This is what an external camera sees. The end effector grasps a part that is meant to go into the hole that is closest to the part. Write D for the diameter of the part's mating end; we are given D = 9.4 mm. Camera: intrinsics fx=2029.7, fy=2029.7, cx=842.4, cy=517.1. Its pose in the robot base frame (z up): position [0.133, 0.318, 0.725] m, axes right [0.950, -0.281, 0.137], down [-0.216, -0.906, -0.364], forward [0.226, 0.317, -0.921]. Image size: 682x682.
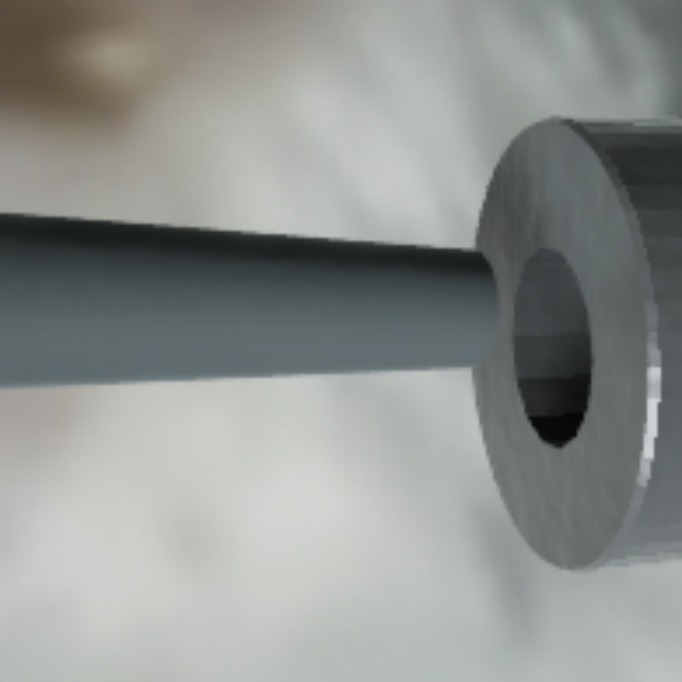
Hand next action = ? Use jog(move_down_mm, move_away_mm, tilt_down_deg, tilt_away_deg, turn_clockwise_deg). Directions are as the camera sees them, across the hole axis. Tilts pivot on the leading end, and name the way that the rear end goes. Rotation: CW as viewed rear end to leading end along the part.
jog(2.8, 3.2, 3, 4, 0)
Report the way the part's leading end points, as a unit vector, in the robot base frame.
[0.91, -0.01, -0.41]
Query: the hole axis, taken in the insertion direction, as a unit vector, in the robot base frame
[0.95, 0.00, -0.32]
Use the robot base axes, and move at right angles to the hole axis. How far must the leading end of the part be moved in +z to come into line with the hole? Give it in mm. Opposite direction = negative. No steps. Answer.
-4
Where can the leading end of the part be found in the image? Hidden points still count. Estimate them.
[472, 308]
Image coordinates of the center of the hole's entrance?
[550, 348]
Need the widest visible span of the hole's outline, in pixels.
199
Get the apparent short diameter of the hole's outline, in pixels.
79
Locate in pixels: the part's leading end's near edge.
[499, 307]
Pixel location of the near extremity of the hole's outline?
[592, 347]
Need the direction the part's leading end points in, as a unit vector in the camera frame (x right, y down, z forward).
[0.81, -0.04, 0.58]
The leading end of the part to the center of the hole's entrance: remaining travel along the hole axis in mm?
7 mm
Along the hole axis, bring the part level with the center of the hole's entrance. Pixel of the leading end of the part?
[568, 305]
